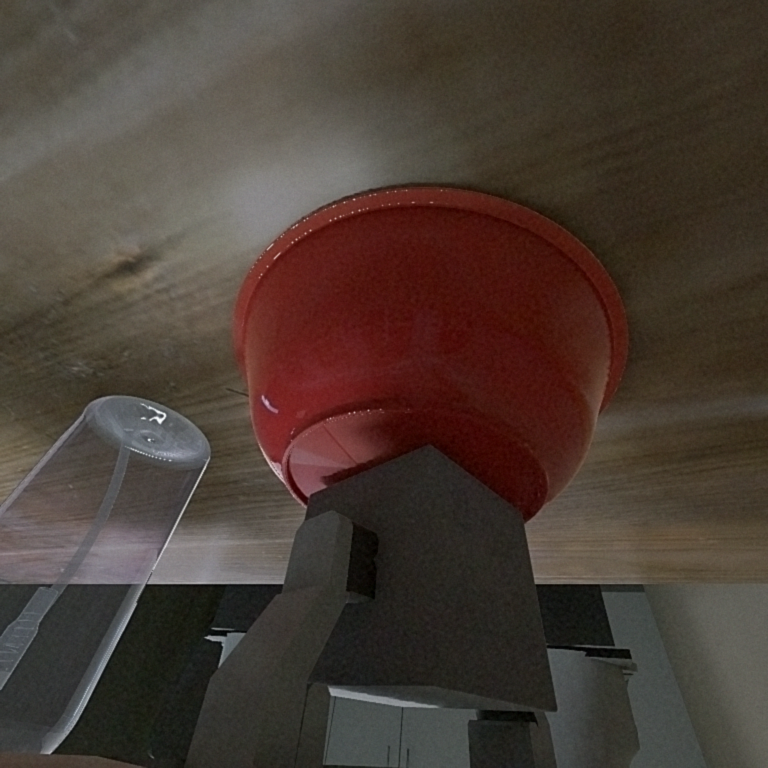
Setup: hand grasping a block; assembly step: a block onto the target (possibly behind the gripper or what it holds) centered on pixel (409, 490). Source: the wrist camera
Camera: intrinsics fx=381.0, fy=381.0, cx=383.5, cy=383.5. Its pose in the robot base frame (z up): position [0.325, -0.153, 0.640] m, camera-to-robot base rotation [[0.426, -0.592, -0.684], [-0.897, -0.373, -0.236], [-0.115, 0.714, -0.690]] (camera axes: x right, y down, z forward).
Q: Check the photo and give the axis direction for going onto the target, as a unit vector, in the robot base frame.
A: [0.00, 0.00, -1.00]
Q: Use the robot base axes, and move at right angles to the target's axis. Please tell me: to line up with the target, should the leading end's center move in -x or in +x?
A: +x
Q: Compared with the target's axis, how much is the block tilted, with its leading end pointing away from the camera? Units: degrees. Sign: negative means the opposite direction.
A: -1
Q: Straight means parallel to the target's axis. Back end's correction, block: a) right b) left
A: b
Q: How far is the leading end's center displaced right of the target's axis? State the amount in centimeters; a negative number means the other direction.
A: 0.24
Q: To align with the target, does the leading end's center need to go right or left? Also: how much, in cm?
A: 0.24 cm left
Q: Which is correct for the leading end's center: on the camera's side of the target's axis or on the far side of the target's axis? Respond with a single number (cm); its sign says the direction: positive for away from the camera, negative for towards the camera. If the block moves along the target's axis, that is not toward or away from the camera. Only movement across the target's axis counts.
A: 0.36
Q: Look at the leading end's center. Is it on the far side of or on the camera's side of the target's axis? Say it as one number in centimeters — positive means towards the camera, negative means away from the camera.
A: -0.36
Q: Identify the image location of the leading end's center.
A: [415, 502]
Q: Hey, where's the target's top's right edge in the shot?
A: [511, 500]
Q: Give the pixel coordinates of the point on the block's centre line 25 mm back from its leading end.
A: [414, 579]
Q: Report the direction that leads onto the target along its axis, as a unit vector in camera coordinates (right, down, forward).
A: [0.12, -0.71, 0.69]
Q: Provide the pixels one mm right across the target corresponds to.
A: 2.9
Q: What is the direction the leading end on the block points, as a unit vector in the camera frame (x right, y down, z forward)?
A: [0.07, -0.73, 0.68]
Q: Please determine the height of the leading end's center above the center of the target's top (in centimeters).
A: 0.25
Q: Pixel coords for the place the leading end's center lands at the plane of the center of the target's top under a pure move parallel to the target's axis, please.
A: [415, 496]
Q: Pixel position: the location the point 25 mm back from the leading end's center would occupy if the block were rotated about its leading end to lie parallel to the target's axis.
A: [410, 578]
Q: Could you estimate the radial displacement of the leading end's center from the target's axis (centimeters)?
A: 0.44
